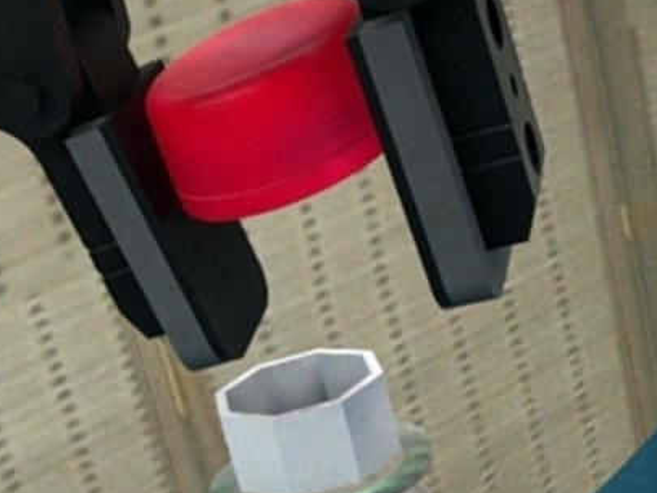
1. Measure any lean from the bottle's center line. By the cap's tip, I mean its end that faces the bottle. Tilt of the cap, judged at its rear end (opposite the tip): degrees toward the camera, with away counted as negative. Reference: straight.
7.1°

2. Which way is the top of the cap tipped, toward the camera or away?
toward

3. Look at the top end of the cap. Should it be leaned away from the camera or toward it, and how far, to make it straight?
Away from the camera, 7.1 degrees

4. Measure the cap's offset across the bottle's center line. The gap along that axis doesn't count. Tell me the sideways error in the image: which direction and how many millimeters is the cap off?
Right, 7.2 mm

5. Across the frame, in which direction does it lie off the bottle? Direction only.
right

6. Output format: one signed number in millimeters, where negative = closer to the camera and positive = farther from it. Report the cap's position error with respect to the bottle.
-11.9

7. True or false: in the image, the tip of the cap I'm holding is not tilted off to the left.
True

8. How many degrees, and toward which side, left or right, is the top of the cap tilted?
8.4 degrees, left
